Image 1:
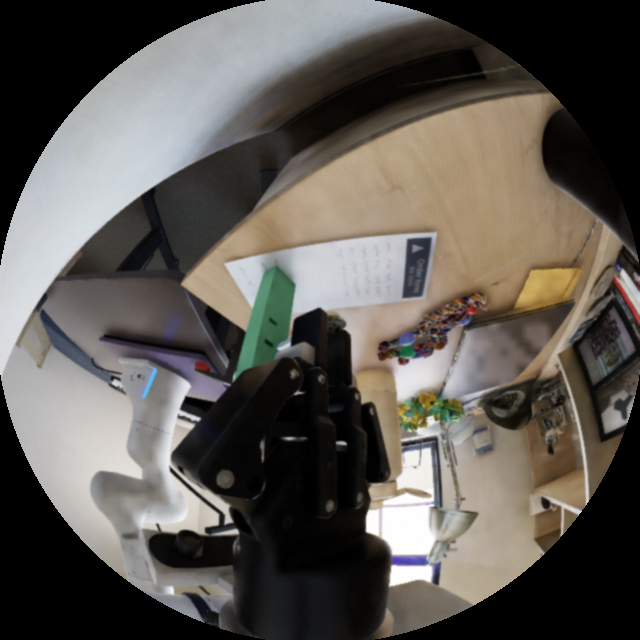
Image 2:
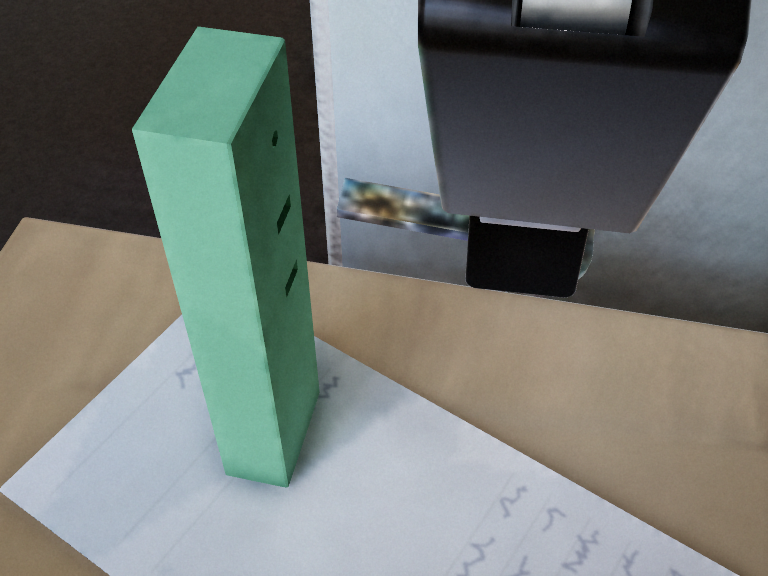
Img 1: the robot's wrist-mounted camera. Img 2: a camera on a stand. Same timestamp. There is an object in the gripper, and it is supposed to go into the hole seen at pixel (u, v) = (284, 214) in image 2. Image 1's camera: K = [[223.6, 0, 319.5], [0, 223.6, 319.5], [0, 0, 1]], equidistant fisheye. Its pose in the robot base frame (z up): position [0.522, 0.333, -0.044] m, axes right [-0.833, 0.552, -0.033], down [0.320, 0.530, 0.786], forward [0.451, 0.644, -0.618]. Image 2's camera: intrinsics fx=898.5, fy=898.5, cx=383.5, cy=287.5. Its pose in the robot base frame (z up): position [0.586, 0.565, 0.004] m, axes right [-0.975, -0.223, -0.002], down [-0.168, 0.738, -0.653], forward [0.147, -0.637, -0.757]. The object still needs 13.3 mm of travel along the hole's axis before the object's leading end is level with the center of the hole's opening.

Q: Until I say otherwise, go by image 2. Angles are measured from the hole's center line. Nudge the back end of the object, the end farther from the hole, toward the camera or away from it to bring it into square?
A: Toward the camera
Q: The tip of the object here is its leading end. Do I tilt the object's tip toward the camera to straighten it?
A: No.
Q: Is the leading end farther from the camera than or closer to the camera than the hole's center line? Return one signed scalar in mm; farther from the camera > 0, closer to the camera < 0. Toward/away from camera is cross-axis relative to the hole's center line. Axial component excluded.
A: -6.5
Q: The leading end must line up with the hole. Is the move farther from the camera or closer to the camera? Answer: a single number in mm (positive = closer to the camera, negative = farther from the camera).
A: -6.5
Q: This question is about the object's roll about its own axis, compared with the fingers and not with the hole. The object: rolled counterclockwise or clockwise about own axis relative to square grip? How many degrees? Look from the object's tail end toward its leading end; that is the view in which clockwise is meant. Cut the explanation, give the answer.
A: counterclockwise, 9 degrees
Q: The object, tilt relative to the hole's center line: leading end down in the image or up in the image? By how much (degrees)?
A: up, 1 degree
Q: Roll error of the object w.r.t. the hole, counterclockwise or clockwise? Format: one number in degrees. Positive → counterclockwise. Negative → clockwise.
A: +10
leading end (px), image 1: x=280, y=348
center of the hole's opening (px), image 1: x=268, y=343
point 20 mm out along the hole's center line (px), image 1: x=288, y=336
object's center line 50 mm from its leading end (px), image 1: x=337, y=319
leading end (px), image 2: x=340, y=197
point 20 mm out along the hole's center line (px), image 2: x=372, y=228
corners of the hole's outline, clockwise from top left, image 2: x=289, y=193, x=290, y=206, x=278, y=235, x=276, y=222
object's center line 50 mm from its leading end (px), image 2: x=575, y=240
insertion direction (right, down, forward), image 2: [-0.97, -0.17, 0.15]
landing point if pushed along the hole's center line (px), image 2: x=279, y=187
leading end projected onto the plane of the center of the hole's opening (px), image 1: x=267, y=352
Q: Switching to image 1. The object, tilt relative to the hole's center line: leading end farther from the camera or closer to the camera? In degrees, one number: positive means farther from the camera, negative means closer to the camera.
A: -1
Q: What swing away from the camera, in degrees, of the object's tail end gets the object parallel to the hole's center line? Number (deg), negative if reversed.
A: -1
